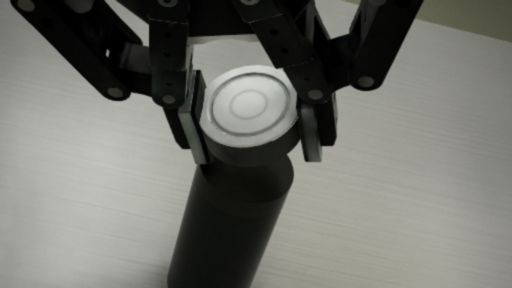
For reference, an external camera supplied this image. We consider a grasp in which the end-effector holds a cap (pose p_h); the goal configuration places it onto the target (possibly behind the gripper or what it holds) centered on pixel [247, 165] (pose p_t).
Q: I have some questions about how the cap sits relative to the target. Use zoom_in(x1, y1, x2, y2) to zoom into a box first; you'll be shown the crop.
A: zoom_in(120, 50, 350, 280)
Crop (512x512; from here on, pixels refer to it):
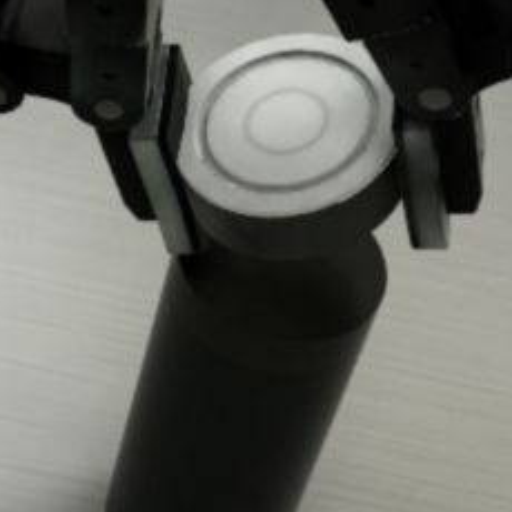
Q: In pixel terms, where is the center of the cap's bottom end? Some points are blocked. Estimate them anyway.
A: (298, 167)
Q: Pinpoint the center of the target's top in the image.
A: (282, 257)
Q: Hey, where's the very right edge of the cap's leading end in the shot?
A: (410, 179)
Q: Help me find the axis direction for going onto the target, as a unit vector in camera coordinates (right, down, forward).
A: [-0.23, 0.68, 0.70]
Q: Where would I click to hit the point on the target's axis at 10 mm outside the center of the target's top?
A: (295, 220)
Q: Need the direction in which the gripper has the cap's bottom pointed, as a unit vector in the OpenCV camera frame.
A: [0.16, 0.61, 0.77]
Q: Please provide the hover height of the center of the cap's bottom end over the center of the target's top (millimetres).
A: 24.1 mm
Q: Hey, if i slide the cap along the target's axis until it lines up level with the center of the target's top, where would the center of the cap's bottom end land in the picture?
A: (269, 258)
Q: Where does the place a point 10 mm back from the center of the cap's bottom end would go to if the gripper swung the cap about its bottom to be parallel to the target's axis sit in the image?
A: (312, 127)
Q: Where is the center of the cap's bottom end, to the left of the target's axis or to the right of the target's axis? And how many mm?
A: left, 2.4 mm
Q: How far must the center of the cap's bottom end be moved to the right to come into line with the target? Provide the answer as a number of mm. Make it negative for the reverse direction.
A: +2.4
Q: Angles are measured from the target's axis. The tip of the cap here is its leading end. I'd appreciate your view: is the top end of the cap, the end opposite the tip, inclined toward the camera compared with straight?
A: Yes
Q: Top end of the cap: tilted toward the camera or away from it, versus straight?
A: Toward
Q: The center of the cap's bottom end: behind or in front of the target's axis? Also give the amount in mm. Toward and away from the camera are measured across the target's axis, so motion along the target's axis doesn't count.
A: in front, 1.4 mm
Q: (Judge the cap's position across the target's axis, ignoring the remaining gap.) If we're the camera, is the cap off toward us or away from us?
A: toward us
